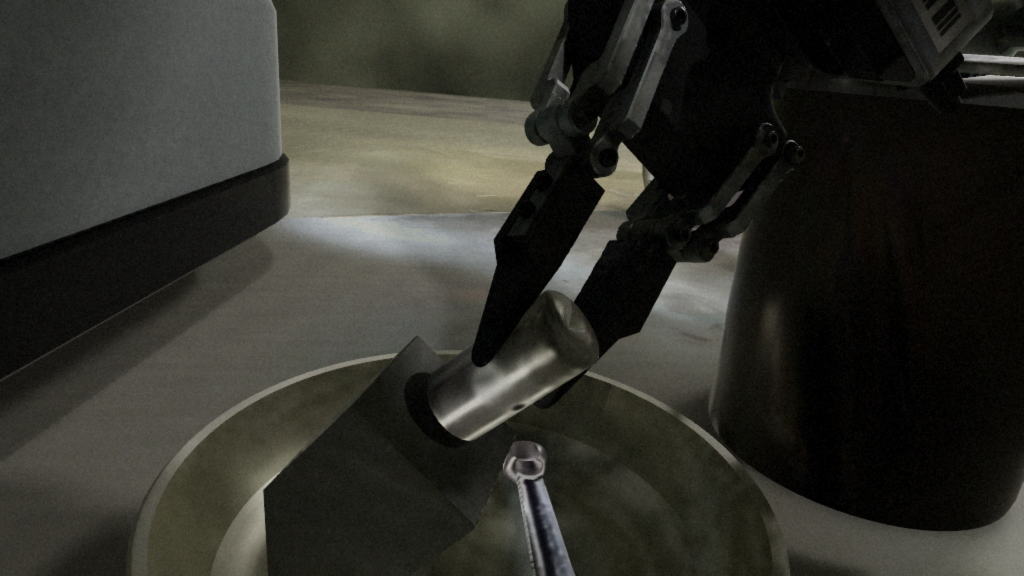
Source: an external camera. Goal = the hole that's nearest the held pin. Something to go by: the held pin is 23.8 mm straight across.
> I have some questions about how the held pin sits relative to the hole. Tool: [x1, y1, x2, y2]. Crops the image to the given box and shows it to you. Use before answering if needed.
[360, 260, 610, 510]
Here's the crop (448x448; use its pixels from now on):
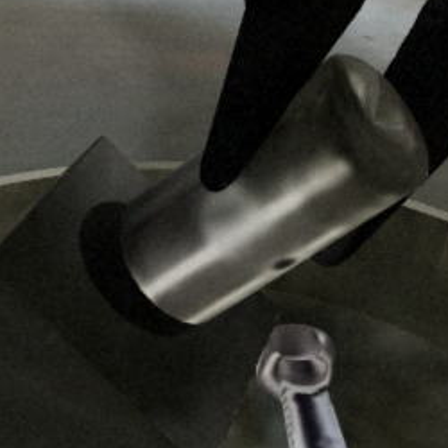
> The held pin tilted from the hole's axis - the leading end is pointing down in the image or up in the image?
Up
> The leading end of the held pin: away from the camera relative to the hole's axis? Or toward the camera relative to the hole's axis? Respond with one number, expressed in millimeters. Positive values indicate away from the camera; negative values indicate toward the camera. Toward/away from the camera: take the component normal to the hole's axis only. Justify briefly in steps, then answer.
Leading end at (168, 260), hole at (143, 266)
Gap along the axis ≈ 2.9 mm
Pushed straight in, it lands at (157, 269)
Its miss has a component of 9.4 px away from the camera
Scale that way ≈ 3.58 px/mm
Offset = 9.4 / 3.58 = 2.6 mm
Final answer: +2.6
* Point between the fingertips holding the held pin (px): (267, 228)
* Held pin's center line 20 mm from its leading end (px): (255, 202)
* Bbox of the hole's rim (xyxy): [79, 201, 203, 337]
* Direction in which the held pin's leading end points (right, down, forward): [-0.73, 0.54, 0.41]
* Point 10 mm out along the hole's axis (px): (181, 234)
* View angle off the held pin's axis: 56°
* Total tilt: 6°
